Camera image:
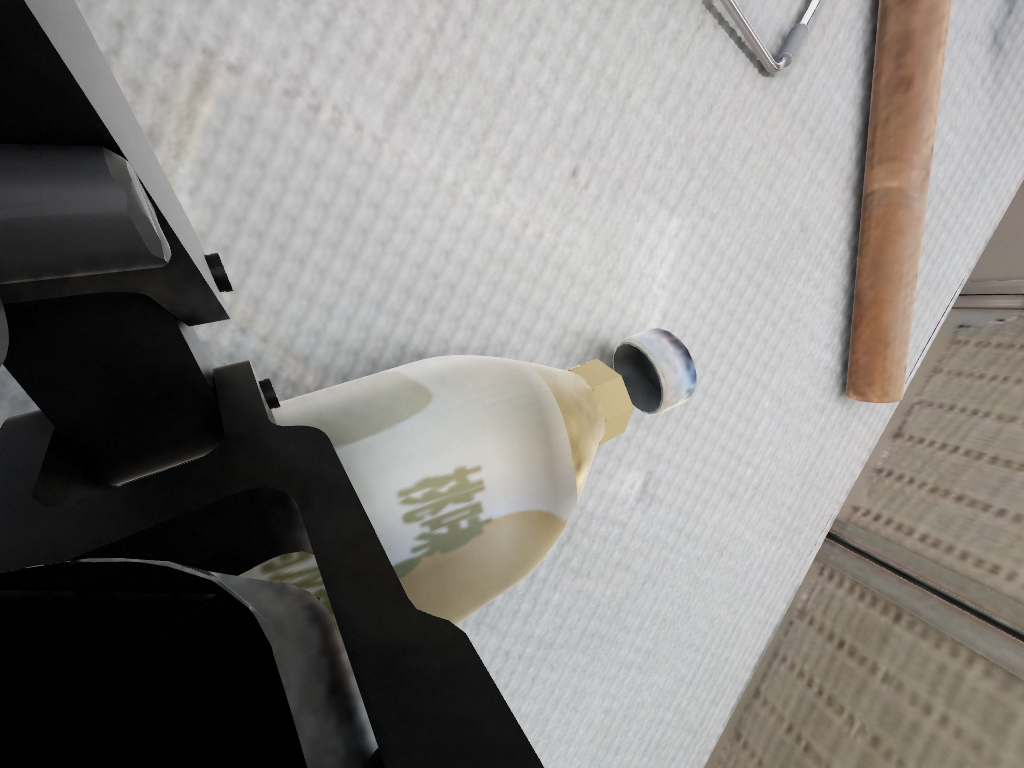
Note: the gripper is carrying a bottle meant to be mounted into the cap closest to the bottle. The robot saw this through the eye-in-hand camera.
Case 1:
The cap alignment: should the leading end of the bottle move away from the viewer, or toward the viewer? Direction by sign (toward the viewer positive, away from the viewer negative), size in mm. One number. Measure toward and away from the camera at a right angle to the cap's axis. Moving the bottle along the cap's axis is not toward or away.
-16
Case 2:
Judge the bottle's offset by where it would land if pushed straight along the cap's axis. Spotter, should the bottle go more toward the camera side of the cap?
No
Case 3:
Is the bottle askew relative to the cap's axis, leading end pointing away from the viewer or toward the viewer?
Away
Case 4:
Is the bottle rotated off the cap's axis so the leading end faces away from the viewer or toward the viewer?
Away
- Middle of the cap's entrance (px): (635, 378)
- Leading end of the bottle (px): (600, 397)
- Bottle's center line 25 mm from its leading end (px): (548, 421)
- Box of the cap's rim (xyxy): [613, 343, 661, 412]
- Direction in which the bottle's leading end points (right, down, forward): [0.83, -0.31, 0.45]
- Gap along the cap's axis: 26 mm
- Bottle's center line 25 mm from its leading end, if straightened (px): (541, 422)
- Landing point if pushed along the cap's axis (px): (656, 372)
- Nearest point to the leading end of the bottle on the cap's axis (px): (584, 400)
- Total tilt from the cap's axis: 15 deg
